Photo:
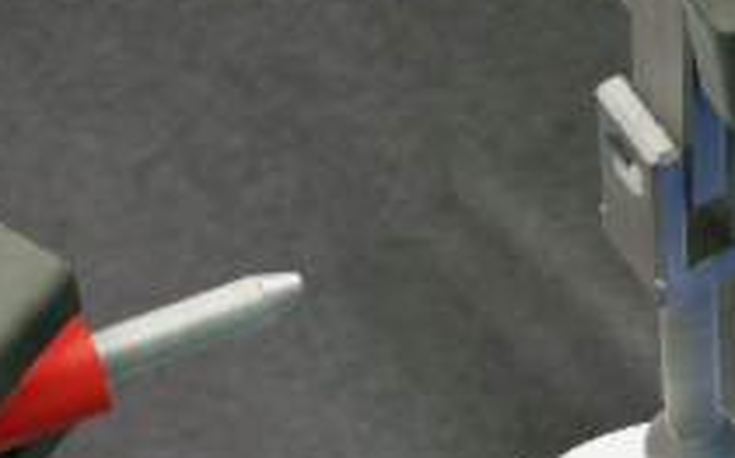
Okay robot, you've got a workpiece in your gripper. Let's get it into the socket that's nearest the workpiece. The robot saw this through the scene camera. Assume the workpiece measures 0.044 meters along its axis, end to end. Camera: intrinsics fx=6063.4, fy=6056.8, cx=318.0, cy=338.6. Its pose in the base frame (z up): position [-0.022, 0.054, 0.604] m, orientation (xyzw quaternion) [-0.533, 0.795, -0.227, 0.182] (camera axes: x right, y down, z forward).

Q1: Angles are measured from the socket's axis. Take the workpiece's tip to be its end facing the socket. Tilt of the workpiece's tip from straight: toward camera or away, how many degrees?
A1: Toward, 6°
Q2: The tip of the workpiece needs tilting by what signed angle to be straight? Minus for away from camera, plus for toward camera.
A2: -6°
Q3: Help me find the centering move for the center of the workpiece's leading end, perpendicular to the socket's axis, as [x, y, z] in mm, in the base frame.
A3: [0.1, -0.2, -7.6]
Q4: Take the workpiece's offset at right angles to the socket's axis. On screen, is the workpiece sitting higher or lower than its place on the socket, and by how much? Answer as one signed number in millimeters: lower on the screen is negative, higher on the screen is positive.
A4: +4 mm
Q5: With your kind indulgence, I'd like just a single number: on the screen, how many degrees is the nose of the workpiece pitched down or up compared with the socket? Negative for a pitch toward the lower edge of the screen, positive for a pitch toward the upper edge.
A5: -7°
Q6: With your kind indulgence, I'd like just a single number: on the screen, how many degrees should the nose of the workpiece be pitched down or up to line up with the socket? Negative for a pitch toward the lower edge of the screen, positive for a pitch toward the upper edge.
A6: +7°
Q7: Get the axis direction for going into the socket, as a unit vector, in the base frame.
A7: [0.14, -0.99, 0.03]
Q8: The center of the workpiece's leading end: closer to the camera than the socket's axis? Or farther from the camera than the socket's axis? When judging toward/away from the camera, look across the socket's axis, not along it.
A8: Closer
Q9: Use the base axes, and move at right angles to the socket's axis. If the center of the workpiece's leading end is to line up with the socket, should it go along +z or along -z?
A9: -z
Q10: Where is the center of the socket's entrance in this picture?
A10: (626, 163)
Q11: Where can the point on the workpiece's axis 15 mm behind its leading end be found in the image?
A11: (159, 336)
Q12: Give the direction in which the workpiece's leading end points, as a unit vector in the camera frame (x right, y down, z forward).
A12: [0.93, -0.34, 0.12]
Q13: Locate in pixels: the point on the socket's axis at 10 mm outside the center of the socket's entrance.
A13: (540, 207)
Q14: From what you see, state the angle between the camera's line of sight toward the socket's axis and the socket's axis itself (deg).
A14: 74
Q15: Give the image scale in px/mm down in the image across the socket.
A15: 9.9
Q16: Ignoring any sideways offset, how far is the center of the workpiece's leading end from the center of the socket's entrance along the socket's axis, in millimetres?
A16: 37 mm
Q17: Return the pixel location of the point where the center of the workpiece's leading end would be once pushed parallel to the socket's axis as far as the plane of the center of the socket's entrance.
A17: (623, 120)
